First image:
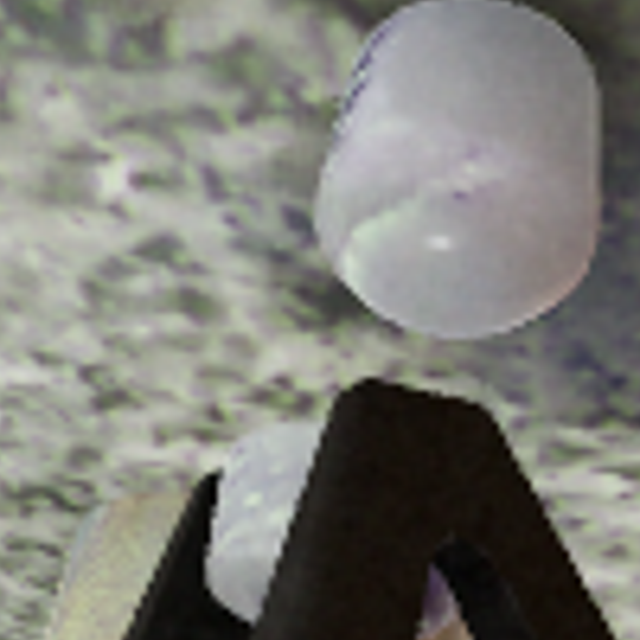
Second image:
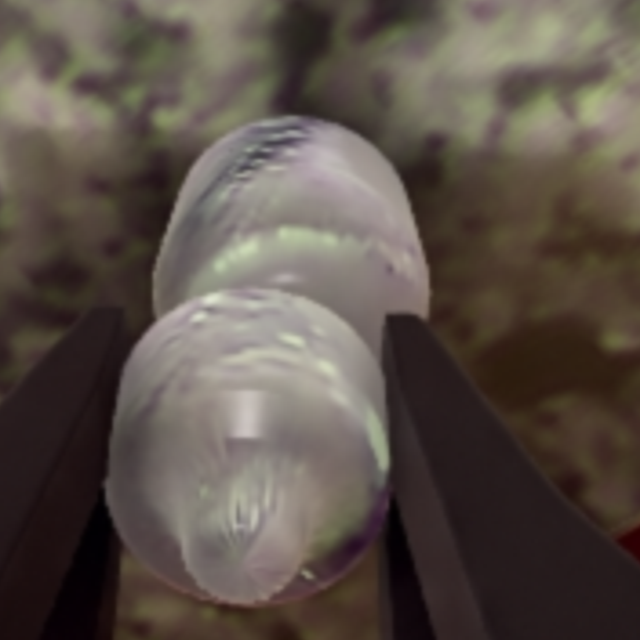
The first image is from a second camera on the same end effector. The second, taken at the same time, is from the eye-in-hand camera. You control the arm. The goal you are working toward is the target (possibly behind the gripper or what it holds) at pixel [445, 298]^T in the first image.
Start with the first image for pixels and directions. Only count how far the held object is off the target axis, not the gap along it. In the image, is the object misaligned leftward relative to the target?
Yes
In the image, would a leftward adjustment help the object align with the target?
No
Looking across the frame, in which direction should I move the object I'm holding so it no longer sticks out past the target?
To the right.
